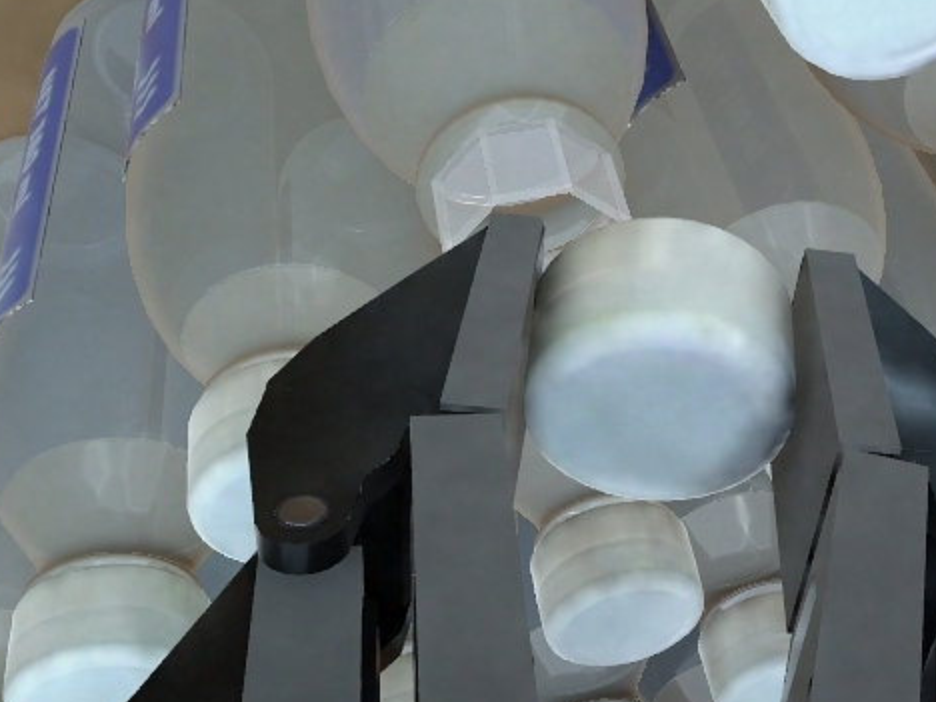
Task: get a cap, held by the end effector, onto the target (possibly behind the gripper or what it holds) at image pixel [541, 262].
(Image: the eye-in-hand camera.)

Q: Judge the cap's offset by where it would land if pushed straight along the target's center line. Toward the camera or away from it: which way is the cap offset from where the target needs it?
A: Toward
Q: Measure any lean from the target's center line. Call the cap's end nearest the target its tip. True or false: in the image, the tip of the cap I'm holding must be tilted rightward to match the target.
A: False
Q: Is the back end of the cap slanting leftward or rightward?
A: It slants leftward.
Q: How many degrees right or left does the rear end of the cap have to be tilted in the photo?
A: 14° right.
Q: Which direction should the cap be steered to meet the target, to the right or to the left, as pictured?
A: It should be steered to the left.
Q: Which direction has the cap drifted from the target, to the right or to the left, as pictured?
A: It has drifted to the right.
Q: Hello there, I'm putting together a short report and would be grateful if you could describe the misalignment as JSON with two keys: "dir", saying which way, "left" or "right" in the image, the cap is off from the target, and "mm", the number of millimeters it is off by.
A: {"dir": "right", "mm": 13.1}
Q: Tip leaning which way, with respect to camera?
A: Away from the camera.
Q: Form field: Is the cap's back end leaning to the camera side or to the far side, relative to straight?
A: The back end leans 4° to the camera side.
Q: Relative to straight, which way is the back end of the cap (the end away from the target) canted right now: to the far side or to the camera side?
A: Camera side
